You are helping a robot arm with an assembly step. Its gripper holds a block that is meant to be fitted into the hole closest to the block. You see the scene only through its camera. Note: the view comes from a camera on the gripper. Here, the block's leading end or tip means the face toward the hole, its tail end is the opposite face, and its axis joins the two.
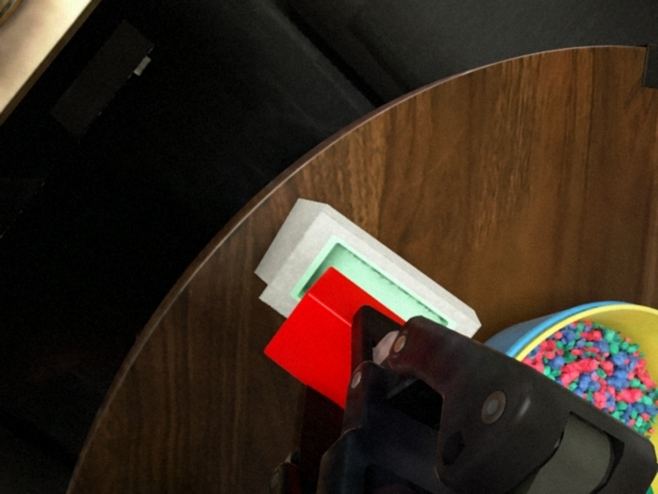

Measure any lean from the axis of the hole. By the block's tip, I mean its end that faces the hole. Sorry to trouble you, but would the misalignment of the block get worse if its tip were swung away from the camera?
No
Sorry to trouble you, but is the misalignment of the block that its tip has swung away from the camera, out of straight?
No
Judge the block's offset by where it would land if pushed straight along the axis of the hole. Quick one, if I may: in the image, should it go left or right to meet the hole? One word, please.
left
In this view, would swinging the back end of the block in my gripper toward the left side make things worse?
Yes
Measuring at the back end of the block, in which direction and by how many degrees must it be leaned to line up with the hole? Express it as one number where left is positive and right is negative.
-9°
